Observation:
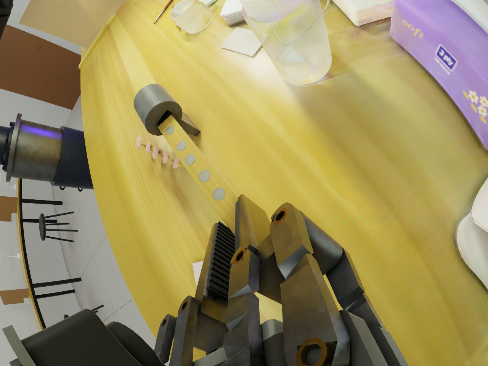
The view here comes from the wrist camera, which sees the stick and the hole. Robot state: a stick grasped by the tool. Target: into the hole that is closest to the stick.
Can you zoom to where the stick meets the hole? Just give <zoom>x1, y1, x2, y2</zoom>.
<zoom>120, 70, 220, 170</zoom>
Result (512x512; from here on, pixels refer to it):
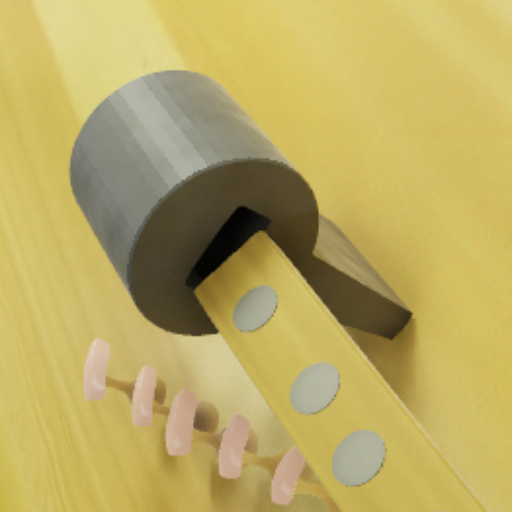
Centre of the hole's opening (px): (227, 251)
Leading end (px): (236, 269)
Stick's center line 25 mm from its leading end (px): (287, 340)
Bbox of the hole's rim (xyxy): [181, 203, 273, 297]
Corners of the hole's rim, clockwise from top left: (238, 203), (273, 220), (216, 297), (181, 284)
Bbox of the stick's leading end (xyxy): [191, 227, 280, 310]
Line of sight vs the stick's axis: 40 deg
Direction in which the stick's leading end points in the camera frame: [-0.60, -0.69, 0.41]
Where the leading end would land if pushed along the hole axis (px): (231, 263)
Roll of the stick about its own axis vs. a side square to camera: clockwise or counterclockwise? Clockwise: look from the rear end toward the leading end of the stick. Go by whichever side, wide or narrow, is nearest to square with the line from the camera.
Counterclockwise
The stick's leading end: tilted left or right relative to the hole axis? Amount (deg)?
0 deg
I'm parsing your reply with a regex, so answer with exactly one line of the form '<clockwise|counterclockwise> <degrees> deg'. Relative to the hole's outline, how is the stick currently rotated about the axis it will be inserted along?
clockwise 16 deg
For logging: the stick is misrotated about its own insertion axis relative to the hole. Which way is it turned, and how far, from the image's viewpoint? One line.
clockwise 16 degrees
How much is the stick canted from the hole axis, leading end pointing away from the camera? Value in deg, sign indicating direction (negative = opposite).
2
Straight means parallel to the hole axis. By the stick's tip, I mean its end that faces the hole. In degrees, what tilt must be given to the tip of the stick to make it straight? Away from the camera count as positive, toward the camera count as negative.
-2°
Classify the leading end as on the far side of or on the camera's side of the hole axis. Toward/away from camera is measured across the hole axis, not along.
Far side
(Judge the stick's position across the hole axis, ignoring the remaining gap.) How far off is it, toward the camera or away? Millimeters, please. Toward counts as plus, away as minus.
-3.2 mm
